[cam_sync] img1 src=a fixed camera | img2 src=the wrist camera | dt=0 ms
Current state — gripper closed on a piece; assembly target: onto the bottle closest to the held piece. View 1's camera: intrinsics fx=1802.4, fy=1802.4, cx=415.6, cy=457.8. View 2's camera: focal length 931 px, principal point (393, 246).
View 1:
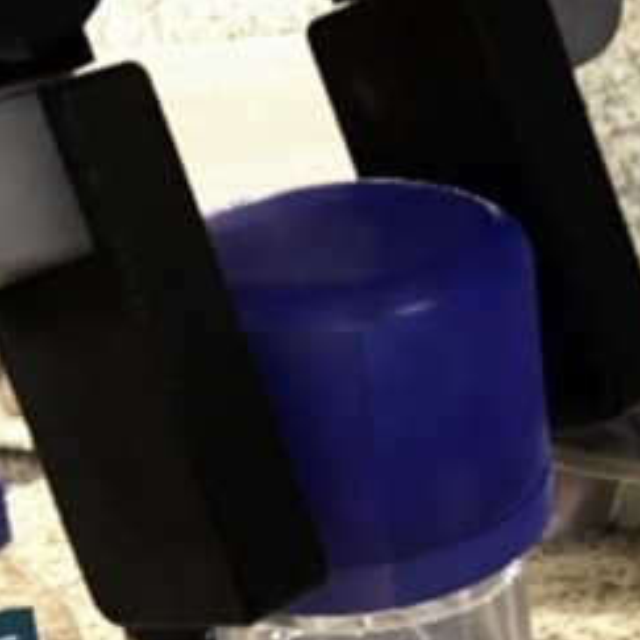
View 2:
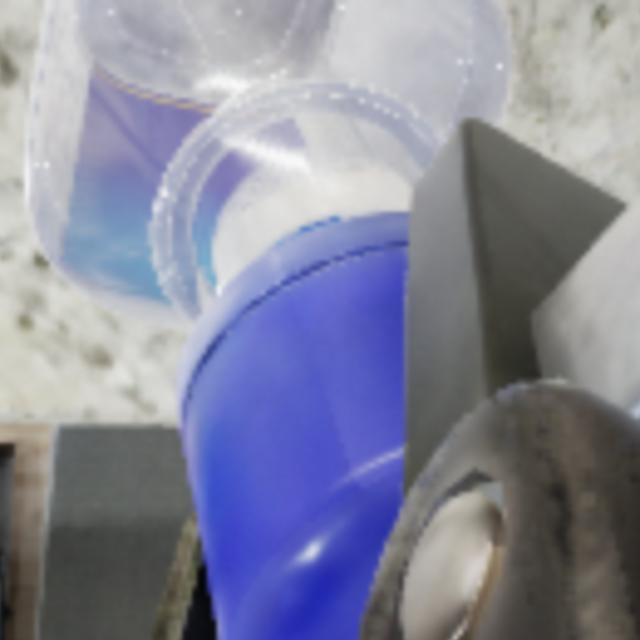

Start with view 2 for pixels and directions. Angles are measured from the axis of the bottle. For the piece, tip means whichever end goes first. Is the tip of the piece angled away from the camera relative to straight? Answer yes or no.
no
